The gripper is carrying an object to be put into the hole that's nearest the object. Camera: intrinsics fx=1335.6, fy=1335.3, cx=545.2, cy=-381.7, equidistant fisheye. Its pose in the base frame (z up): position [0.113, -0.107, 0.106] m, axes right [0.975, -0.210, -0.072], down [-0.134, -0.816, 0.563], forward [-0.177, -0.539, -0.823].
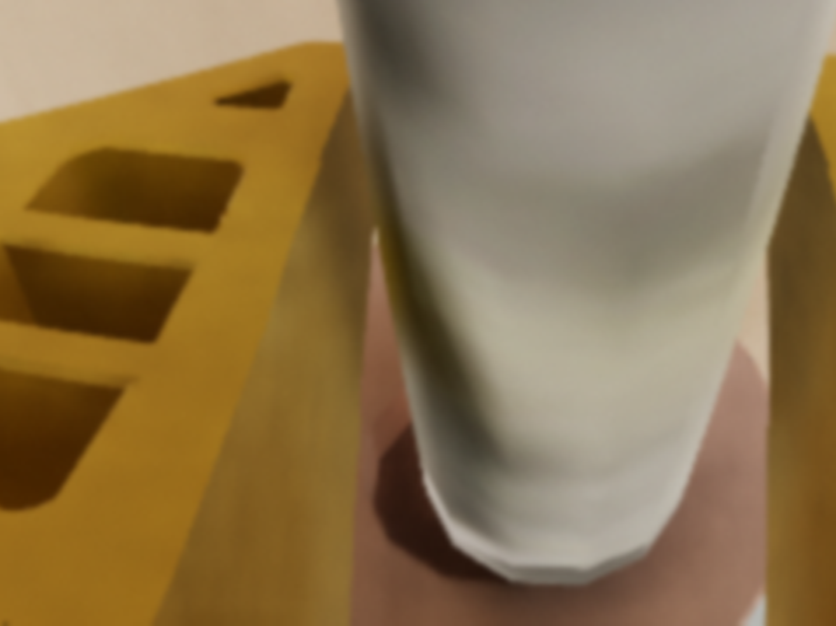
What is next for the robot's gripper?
Shift the object 6.6 mm left and 1.0 mm farther from the camera. Then slide it straight in.
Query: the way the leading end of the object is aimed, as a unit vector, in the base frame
[-0.24, -0.97, -0.02]
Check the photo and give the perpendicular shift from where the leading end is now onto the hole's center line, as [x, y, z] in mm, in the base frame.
[-6.4, 1.5, -0.6]
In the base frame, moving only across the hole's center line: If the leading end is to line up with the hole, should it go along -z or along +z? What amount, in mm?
-z, 0.6 mm
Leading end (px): [554, 470]
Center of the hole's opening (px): [492, 467]
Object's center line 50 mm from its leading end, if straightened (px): [571, 259]
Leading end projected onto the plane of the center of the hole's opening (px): [553, 476]
